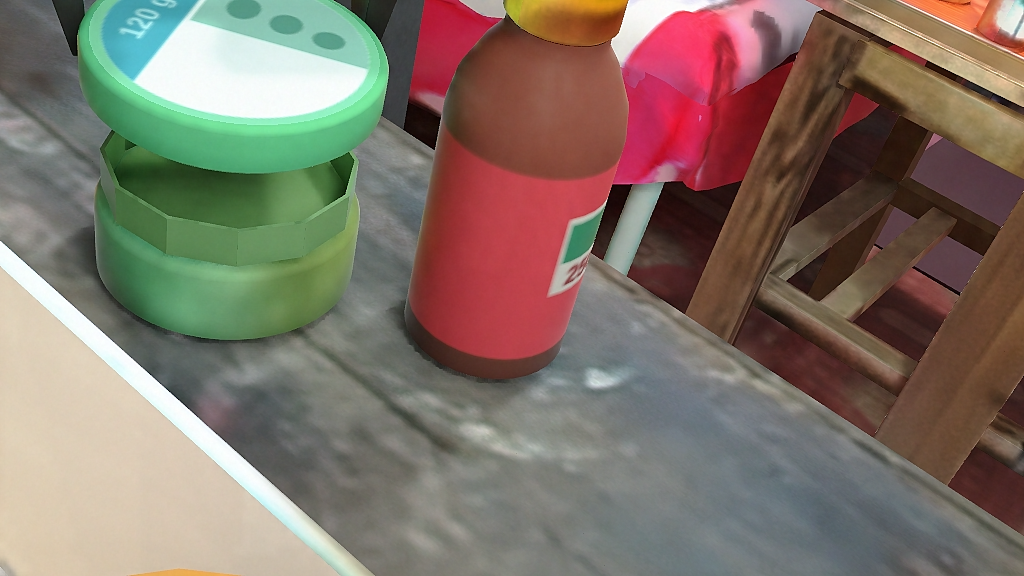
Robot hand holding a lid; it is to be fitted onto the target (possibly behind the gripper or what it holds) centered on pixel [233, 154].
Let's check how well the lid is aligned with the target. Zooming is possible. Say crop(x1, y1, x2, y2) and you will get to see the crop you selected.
crop(20, 0, 460, 440)
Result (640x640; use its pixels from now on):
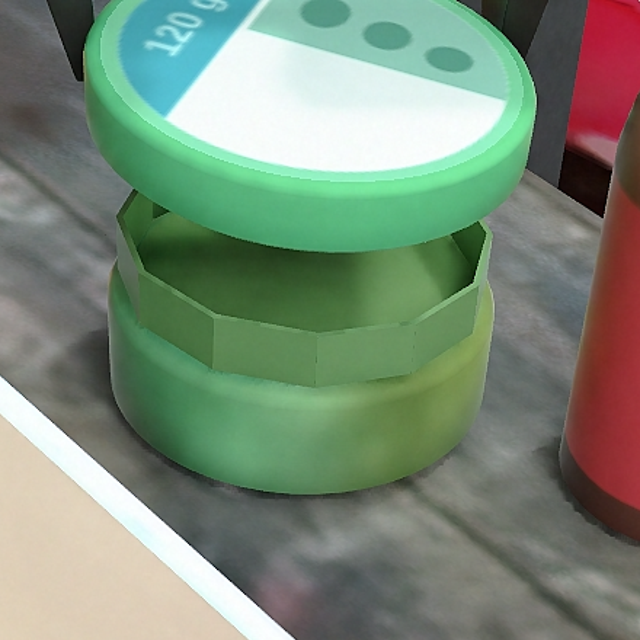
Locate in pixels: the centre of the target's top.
[310, 225]
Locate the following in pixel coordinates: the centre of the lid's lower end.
[314, 126]
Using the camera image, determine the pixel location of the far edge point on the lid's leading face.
[320, 19]
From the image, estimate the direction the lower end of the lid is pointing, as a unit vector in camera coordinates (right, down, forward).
[-0.23, 0.72, 0.65]
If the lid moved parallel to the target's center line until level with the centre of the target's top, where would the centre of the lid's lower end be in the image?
[308, 245]
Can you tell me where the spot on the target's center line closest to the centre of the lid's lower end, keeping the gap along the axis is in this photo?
[317, 107]
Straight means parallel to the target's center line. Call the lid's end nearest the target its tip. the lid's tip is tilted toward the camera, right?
no
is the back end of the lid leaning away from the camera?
no
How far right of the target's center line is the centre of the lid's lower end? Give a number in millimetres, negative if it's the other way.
-0.4
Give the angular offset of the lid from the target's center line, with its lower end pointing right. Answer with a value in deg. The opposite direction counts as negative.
-1
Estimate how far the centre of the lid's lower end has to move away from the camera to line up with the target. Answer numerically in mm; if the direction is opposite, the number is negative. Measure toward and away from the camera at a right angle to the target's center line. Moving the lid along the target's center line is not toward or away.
8.2
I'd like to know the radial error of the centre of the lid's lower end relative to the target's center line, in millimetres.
8.2 mm
